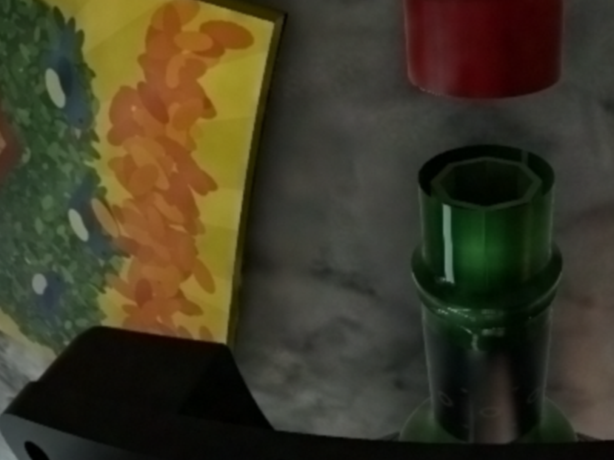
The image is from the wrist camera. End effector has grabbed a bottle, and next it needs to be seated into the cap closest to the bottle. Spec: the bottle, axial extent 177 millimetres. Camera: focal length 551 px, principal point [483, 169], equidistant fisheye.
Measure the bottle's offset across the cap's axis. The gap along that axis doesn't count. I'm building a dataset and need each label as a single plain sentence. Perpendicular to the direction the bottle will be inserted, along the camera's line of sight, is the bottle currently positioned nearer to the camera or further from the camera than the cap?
It is positioned nearer to the camera.
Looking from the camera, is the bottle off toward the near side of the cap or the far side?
Near side
